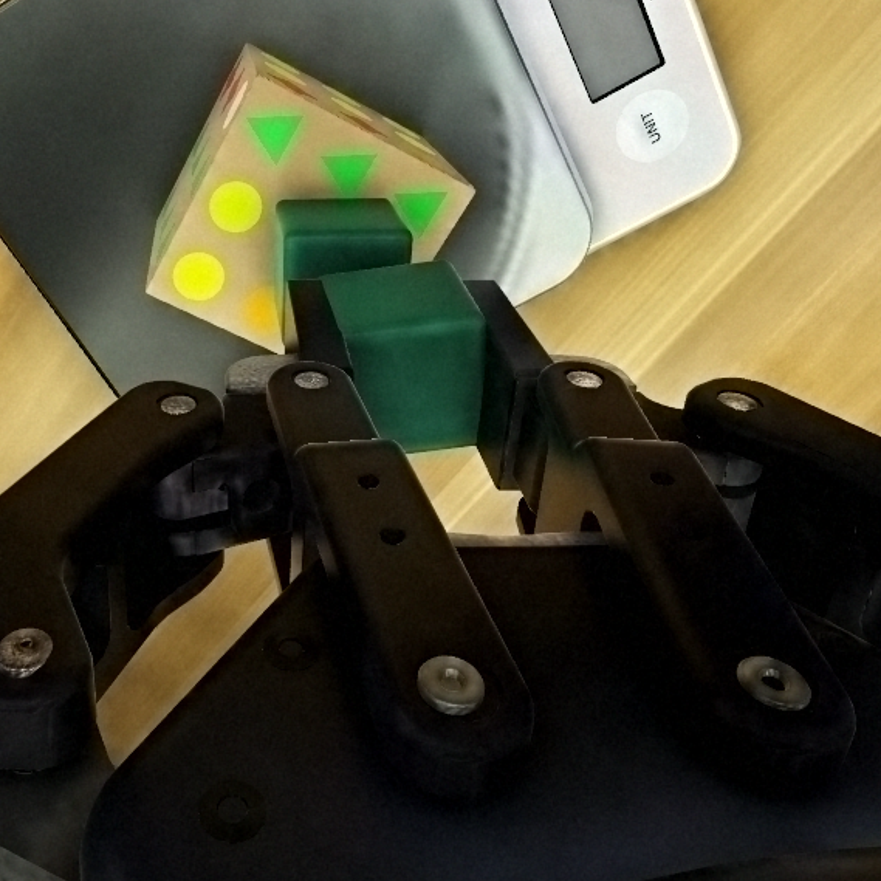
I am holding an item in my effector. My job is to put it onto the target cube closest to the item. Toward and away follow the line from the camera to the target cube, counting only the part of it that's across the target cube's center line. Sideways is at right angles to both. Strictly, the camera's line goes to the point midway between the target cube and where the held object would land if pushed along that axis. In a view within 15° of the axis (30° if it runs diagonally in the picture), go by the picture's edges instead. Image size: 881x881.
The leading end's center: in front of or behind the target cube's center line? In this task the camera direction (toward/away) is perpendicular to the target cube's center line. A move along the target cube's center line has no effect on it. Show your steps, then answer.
Leading end at [385, 325], target cube at [347, 293]
Gap along the axis ≈ 10.5 mm
Pushed straight on, it lands at [376, 304]
Its miss has a component of 20.5 px away from the viewer
Scale that way ≈ 4.52 px/mm
Offset = 20.5 / 4.52 = 4.5 mm
Answer: Behind

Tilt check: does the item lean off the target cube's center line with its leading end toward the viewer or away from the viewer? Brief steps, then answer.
Leading end at [385, 325]
20 mm back along its center line: [405, 377]
If it were straight, that would be at [407, 373]
The difference has a component of 3.2 px away from the viewer
At about 5.11 px/mm, that's 3.2 / 5.11 = 0.6 mm
Its tail end leans asin(0.6 / 20) = 2° that way, so its leading end points toward the viewer
Answer: Toward

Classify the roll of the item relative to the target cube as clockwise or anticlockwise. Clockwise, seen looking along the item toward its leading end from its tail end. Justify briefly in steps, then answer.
Across its leading end, its midline runs from [319, 334] to [452, 316]
Matched to the target cube, that would run from [318, 326] to [452, 324]
So it's rolled about 8° anticlockwise
Answer: Anticlockwise

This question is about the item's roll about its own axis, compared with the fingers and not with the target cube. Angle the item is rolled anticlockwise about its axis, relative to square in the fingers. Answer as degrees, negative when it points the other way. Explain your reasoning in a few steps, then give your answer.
Across its leading end, its midline runs from [319, 334] to [452, 316]
Square in the fingers, that would run from [319, 325] to [451, 325]
So it's rolled about 8° anticlockwise
Answer: 8

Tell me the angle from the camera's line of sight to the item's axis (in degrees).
28°

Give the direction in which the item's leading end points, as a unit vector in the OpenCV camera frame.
[-0.02, -0.43, 0.90]
